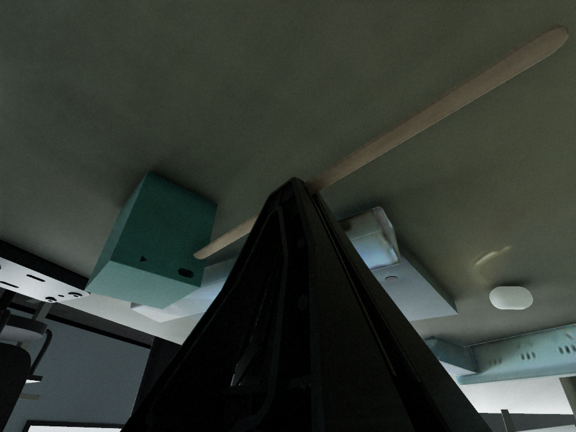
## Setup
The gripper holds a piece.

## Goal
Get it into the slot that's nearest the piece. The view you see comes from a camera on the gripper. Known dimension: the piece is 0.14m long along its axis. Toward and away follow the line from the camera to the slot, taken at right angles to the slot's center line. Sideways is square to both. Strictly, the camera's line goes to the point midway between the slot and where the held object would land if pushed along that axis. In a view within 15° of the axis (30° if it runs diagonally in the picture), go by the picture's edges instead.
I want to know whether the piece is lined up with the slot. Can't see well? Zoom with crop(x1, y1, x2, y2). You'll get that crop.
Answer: crop(150, 200, 250, 300)
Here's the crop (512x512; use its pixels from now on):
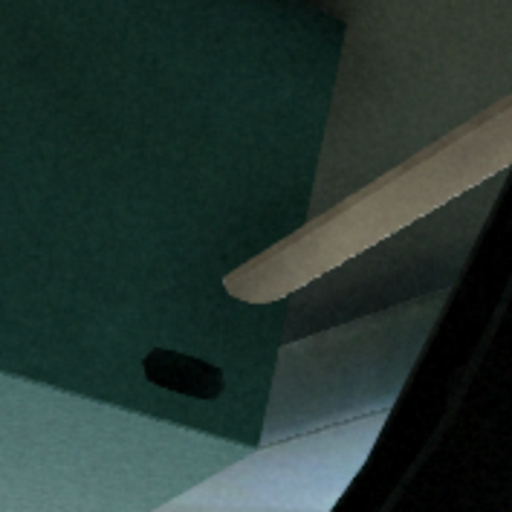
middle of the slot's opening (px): (184, 374)
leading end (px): (240, 294)
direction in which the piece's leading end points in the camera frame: [-0.66, 0.37, 0.65]
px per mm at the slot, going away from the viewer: 9.6
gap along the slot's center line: 9.1 mm
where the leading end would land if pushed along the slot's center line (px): (197, 326)
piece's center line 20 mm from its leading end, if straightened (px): (349, 216)

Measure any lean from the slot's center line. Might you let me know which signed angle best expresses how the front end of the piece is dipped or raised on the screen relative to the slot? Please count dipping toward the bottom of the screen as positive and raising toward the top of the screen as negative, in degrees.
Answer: -2°

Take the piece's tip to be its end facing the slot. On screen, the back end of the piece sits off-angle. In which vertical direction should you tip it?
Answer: Up

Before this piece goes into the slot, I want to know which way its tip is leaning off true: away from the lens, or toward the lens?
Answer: Away from the lens

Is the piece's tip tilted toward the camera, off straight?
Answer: No.

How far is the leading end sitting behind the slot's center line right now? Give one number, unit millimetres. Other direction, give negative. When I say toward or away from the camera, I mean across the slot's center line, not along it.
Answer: 4.2

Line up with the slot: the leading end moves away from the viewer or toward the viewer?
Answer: toward
